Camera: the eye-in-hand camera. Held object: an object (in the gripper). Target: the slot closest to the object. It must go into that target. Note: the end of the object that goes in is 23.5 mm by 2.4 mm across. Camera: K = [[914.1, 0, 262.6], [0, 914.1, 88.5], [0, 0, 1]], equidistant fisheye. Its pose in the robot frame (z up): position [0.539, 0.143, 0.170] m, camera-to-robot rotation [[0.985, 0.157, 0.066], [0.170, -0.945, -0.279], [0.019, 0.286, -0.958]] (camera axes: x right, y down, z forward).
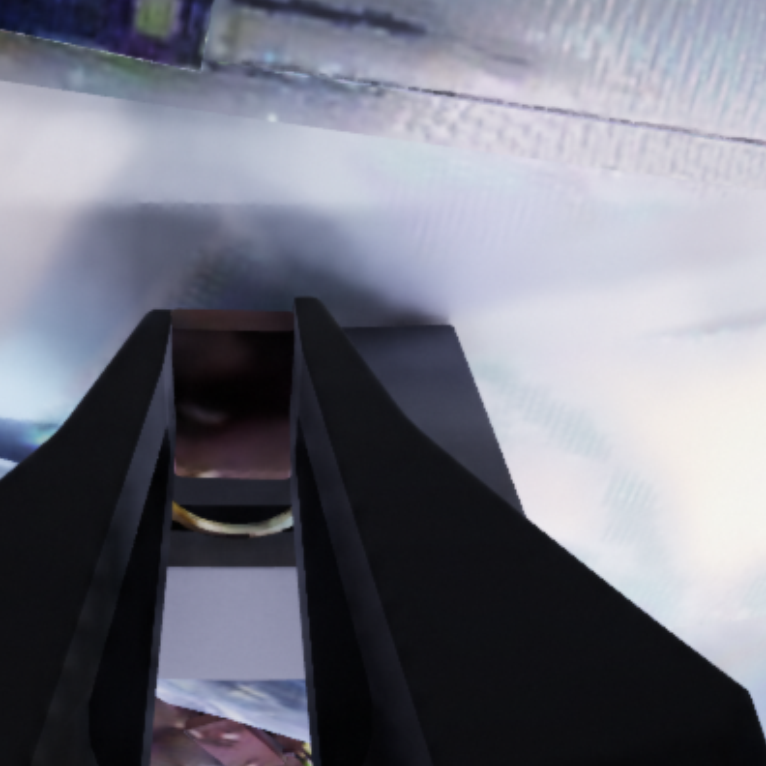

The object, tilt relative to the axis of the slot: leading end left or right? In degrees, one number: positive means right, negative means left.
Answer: -0.1

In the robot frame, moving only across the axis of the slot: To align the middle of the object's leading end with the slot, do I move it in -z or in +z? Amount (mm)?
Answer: -z, 4.4 mm

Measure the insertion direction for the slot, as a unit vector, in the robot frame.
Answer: [0.16, -0.99, 0.00]

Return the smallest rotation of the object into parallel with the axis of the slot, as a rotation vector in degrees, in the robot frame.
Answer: [-12, -2, 0]

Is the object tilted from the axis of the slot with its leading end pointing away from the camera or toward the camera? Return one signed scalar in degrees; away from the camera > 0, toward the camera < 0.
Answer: +11.9

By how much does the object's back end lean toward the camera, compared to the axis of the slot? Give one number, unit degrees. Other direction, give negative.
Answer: +11.9

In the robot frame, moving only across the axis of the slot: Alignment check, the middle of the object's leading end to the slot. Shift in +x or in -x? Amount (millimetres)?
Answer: -x, 0.2 mm

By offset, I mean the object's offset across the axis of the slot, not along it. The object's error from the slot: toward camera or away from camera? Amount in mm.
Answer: Toward camera, 4.4 mm.

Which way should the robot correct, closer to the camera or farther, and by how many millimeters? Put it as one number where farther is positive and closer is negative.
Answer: +4.4 mm
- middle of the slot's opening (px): (233, 518)
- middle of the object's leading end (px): (234, 535)
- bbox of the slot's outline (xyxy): [147, 504, 320, 531]
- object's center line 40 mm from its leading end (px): (232, 359)
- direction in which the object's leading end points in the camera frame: [-0.02, 0.88, 0.48]
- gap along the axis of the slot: 0.3 mm
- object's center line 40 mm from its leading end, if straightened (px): (231, 319)
